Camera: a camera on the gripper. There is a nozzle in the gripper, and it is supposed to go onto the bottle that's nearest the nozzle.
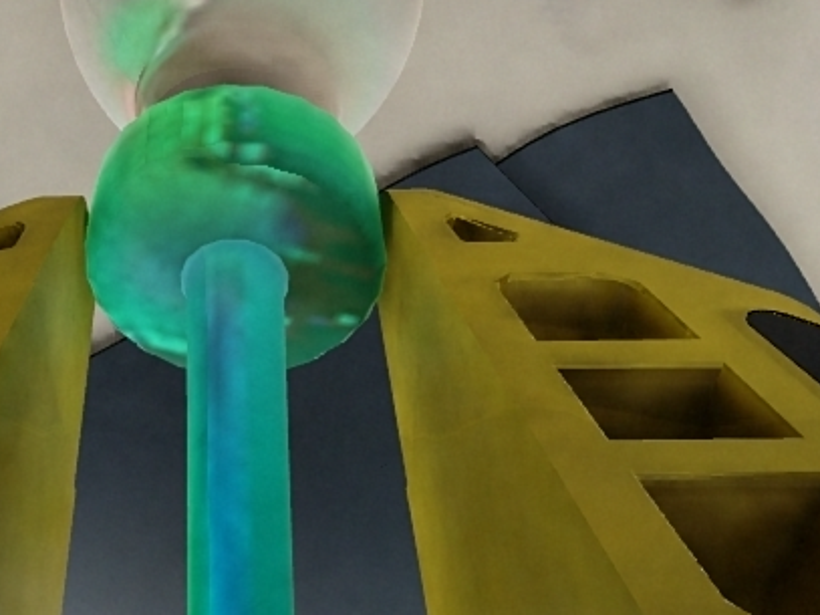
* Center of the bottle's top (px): (236, 149)
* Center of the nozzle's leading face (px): (235, 200)
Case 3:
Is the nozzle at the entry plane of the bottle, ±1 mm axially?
No
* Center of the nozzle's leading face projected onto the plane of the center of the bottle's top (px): (236, 139)
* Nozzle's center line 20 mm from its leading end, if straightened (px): (231, 337)
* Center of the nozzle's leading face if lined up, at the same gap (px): (234, 211)
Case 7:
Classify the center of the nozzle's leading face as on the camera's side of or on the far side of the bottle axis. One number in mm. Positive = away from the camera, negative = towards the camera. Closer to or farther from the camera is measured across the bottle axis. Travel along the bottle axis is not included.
-1.6
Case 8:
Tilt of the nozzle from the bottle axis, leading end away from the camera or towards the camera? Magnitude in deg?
1.4° away
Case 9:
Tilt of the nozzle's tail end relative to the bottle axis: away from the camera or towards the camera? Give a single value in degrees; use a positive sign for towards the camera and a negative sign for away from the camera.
1.4
